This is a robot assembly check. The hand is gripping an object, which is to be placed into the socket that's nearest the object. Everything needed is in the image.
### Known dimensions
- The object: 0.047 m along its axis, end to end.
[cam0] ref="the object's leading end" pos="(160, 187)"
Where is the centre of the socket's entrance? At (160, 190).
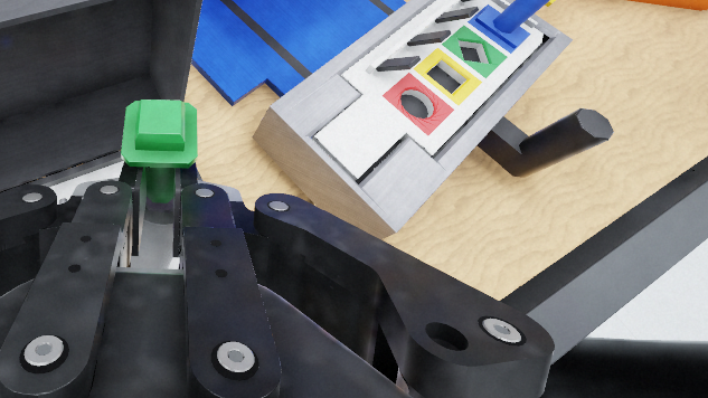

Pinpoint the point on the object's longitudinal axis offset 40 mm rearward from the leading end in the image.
(160, 128)
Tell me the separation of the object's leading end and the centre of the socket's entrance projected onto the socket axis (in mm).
2.5 mm
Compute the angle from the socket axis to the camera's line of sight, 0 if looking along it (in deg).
36 deg
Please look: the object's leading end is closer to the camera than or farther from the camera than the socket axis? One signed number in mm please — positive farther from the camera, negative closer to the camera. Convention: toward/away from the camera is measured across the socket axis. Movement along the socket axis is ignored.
-0.2
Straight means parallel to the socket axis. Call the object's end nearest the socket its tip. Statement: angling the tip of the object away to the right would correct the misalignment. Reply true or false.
false
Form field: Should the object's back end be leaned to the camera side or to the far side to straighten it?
The back end should be leaned 11° to the far side.
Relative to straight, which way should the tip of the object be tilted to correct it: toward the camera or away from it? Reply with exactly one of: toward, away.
toward
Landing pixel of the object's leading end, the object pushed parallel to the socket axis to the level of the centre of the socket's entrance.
(159, 191)
